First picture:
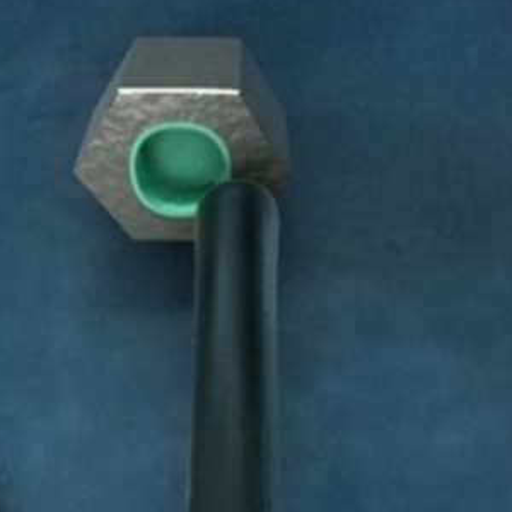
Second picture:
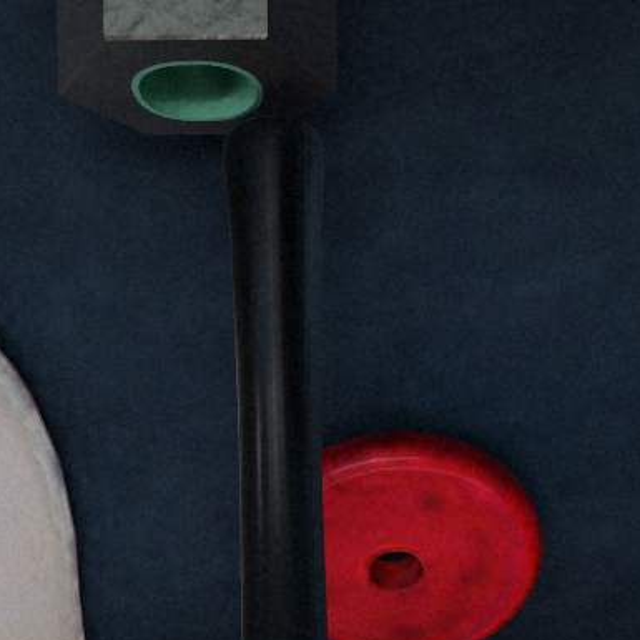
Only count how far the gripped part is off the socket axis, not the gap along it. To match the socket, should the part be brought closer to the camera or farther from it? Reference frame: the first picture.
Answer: Closer
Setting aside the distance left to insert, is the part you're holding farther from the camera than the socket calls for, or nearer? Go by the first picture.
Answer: Farther
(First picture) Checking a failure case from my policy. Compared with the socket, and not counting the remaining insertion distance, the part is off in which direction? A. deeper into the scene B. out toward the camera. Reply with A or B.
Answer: A
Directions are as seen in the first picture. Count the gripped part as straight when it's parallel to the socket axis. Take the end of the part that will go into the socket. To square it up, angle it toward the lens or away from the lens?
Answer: Away from the lens
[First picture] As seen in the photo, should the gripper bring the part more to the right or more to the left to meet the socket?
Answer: It should bring it more to the left.
